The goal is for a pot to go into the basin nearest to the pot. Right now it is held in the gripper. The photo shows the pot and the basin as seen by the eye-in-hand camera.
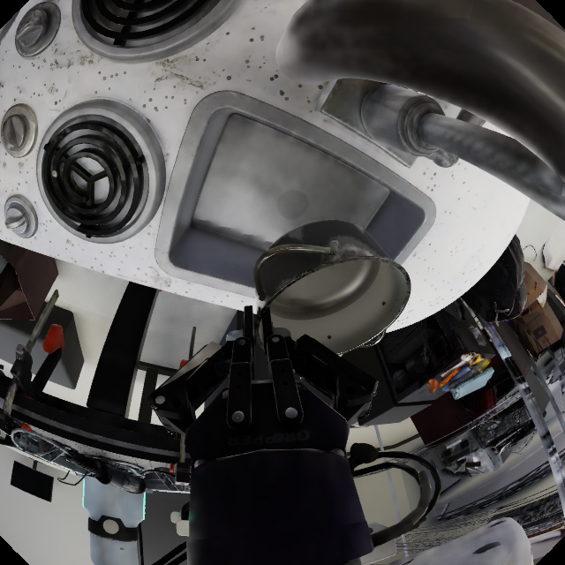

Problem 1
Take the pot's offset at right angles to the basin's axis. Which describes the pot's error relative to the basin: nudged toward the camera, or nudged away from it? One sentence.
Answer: It's nudged away from the camera.

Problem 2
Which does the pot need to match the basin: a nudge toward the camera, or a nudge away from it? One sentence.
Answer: It needs a nudge toward the camera.

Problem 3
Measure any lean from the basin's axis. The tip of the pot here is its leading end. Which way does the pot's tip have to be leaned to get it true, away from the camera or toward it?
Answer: Away

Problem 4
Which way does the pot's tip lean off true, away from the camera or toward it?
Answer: Toward

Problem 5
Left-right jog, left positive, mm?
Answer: 2.7 mm

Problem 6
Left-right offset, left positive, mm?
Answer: -2.7 mm
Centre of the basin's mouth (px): x=302, y=234
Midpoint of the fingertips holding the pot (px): x=257, y=315
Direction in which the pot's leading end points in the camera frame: [-0.19, -0.71, 0.68]
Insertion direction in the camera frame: [-0.11, -0.67, 0.73]
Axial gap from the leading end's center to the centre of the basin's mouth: 20.8 mm
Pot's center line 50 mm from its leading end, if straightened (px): x=328, y=307
